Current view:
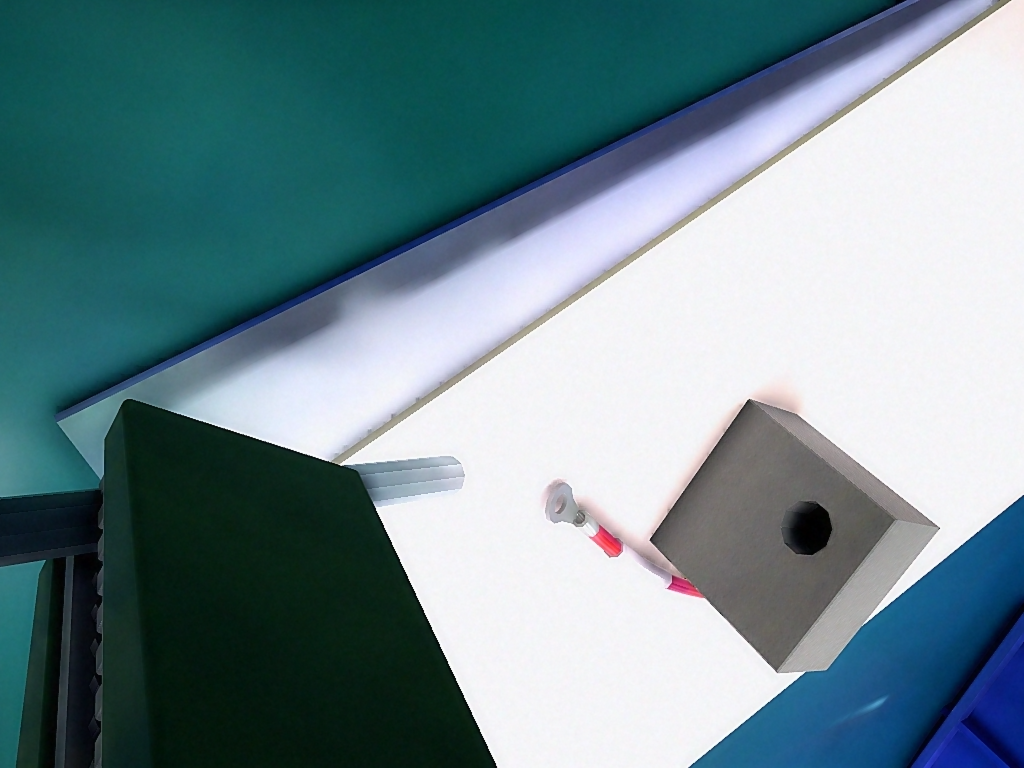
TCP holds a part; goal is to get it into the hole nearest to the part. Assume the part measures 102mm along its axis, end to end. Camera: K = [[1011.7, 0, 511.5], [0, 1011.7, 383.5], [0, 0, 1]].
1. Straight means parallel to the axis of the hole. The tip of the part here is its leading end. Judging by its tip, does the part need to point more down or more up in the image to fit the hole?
down
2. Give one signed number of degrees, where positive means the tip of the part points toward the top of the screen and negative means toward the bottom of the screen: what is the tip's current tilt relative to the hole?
9
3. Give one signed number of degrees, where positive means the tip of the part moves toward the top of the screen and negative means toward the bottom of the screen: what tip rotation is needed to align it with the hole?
-9
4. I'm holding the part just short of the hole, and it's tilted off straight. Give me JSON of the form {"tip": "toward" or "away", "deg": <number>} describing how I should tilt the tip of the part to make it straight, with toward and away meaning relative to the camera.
{"tip": "toward", "deg": 14}
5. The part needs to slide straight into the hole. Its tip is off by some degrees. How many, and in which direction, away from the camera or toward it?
14 degrees, away from the camera.
